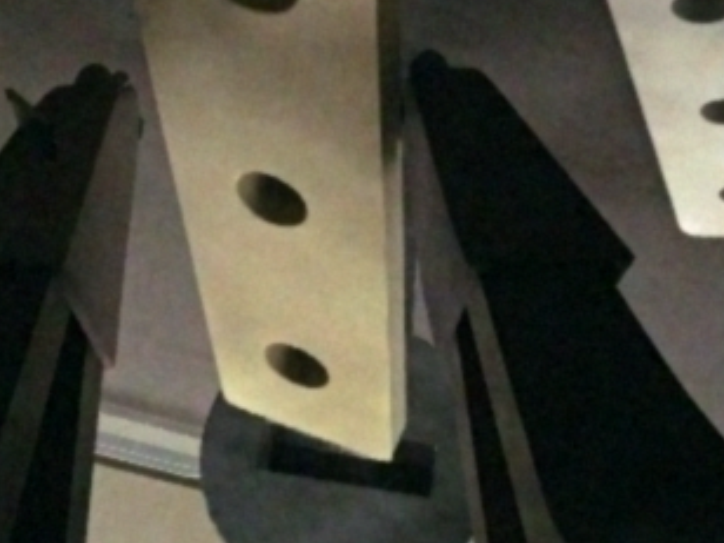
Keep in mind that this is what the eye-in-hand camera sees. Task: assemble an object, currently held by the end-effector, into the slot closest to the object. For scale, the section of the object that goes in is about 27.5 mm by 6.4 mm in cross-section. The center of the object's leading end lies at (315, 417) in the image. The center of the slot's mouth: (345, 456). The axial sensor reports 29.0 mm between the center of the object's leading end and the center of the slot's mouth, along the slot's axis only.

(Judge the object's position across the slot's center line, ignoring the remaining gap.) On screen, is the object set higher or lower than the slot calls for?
lower
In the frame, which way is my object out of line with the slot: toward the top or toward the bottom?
bottom
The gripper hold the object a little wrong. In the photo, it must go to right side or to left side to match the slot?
Right side
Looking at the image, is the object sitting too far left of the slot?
Yes
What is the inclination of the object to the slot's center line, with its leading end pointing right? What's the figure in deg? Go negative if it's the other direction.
0
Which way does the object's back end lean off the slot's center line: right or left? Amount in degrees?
0°
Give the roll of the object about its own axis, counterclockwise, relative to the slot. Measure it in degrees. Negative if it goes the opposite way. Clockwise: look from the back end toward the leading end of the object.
-13
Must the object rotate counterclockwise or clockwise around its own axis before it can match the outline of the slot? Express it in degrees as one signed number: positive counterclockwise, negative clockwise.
13
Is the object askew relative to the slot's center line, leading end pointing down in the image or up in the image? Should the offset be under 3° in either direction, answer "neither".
Down
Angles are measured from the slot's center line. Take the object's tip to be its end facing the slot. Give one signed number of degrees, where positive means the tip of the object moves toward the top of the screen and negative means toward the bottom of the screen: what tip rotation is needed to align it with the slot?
15
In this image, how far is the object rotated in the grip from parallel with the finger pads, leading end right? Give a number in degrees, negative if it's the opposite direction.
2
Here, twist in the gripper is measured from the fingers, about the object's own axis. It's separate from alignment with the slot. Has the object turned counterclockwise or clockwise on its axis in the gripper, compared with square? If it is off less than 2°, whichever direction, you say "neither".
Clockwise
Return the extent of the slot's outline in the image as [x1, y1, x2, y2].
[254, 417, 436, 497]
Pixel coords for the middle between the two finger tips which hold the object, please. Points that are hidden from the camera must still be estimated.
(267, 89)
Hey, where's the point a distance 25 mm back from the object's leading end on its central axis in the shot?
(305, 325)
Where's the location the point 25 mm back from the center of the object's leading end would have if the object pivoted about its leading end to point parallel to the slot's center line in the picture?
(305, 368)
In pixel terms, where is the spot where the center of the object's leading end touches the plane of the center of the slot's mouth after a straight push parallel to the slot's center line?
(324, 461)
